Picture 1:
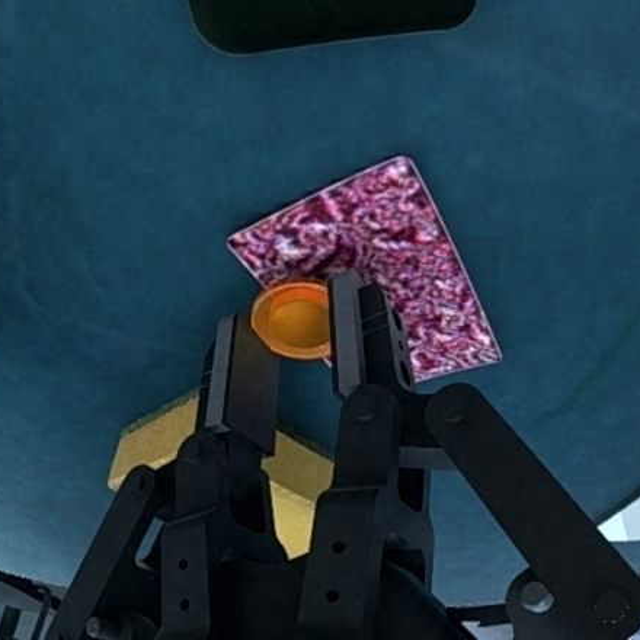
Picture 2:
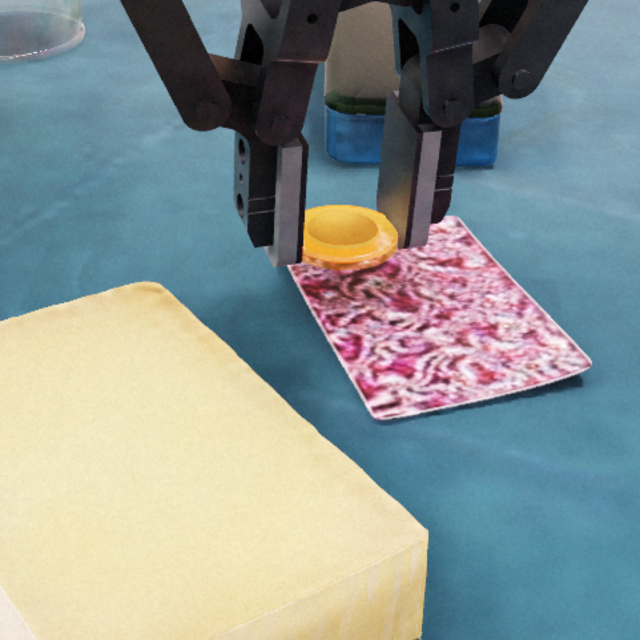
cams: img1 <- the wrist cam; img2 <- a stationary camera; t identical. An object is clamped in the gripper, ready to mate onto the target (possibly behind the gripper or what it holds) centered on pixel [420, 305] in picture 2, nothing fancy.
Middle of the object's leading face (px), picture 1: (304, 313)
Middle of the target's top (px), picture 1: (379, 300)
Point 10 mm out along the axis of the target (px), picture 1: (380, 323)
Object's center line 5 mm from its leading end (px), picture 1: (303, 325)
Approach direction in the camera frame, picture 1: [0.09, -0.58, 0.81]
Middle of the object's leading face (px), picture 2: (341, 245)
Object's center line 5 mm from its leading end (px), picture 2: (342, 229)
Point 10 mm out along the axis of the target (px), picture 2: (422, 272)
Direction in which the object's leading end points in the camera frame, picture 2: [-0.04, 0.91, 0.41]
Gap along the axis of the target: 12 mm
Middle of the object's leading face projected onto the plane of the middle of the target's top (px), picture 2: (340, 286)
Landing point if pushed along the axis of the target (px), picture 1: (306, 284)
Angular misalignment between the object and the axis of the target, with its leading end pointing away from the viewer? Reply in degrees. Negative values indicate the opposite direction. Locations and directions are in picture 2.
0
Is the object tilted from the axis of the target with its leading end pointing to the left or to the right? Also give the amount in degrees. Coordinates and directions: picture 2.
Left, 1 deg
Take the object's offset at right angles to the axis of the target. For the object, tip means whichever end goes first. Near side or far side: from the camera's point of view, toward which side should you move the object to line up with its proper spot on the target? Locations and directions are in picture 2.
Near side
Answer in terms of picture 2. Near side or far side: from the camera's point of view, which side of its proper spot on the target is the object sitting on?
Far side
